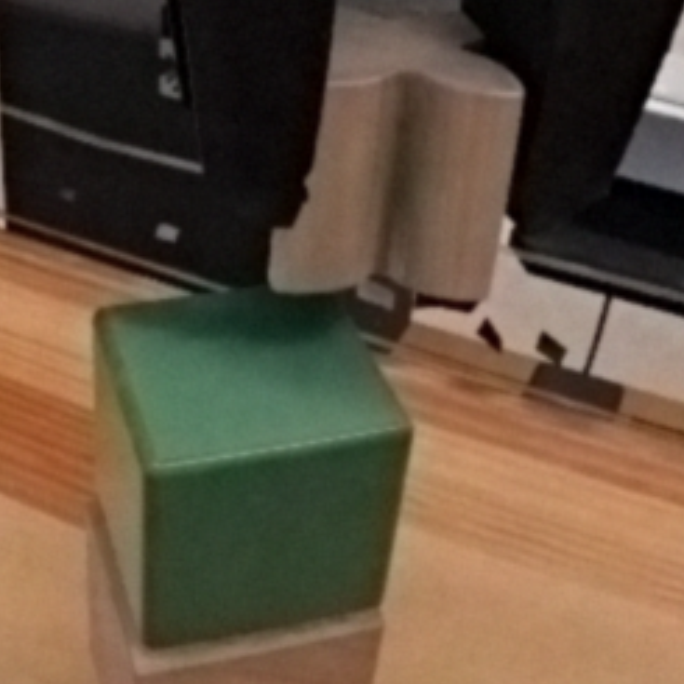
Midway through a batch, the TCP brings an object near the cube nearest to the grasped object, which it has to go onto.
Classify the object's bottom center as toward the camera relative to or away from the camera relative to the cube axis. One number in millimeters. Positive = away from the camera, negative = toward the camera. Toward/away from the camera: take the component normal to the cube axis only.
15
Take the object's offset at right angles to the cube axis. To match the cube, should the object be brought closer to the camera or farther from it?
Closer
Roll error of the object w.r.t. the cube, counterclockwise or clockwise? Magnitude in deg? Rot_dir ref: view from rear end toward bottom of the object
Clockwise, 16 deg
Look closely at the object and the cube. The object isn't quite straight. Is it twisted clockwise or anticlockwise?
clockwise
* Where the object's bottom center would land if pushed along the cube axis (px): (368, 291)
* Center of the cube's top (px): (246, 362)
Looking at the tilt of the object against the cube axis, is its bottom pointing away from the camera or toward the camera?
Toward
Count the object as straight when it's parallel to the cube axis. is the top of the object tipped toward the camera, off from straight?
no
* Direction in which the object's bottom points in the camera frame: [0.00, 0.90, 0.44]
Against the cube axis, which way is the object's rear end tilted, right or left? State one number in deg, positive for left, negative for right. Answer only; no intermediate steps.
-1
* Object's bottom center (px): (373, 243)
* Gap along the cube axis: 7 mm
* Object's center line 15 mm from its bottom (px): (388, 123)
